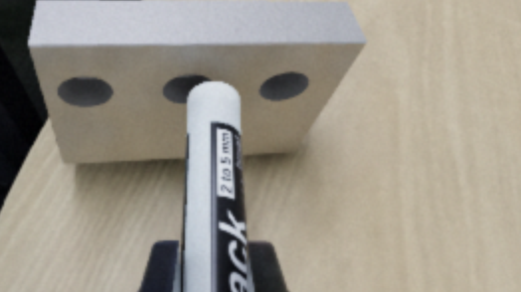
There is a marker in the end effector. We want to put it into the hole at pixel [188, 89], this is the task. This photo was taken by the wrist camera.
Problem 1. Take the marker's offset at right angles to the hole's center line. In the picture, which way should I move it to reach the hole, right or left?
left

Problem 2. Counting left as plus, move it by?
8.8 mm

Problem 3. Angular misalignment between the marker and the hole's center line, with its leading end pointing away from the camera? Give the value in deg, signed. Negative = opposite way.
11.7

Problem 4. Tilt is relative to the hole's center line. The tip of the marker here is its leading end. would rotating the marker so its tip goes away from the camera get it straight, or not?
no

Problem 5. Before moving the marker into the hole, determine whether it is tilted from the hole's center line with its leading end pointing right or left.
right

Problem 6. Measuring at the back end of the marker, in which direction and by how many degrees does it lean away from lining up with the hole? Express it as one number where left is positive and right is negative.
+7.1°

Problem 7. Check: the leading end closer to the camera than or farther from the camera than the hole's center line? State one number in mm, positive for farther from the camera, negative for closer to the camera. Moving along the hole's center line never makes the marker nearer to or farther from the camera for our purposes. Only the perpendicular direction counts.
-11.1

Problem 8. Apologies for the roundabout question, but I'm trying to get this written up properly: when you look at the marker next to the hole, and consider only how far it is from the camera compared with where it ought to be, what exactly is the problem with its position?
It's too close to the camera
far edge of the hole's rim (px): [191, 103]
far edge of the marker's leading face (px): [214, 116]
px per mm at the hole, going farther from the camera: 1.4
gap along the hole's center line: 12.9 mm
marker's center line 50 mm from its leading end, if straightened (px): [238, 250]
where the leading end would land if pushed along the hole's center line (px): [208, 70]
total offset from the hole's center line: 14.2 mm
